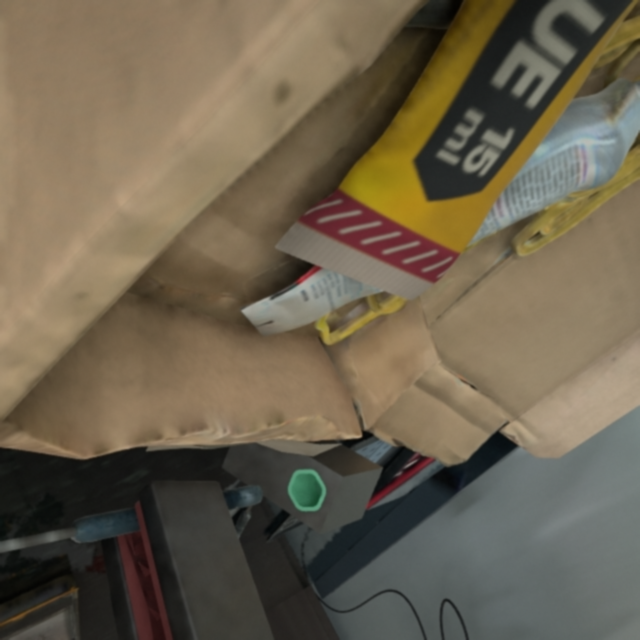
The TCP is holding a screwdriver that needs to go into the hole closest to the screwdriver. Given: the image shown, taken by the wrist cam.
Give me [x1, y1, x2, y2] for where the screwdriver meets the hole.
[220, 390, 390, 560]
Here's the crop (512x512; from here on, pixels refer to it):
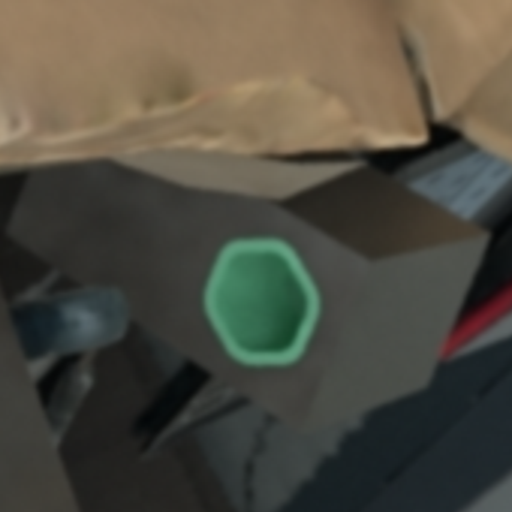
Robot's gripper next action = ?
Tilt the screwdriver's tail end 6° closer to the camera, pivoting on its leading end. Move the screwdriver 2.0 mm down in the image and 4.7 mm farther from the camera. Then slide it straight in.
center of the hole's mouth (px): (260, 301)
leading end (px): (116, 312)
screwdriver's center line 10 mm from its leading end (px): (34, 329)
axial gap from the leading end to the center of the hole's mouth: 31.6 mm
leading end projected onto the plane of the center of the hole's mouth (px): (295, 272)
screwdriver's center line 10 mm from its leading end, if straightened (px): (45, 328)
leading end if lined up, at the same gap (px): (76, 346)
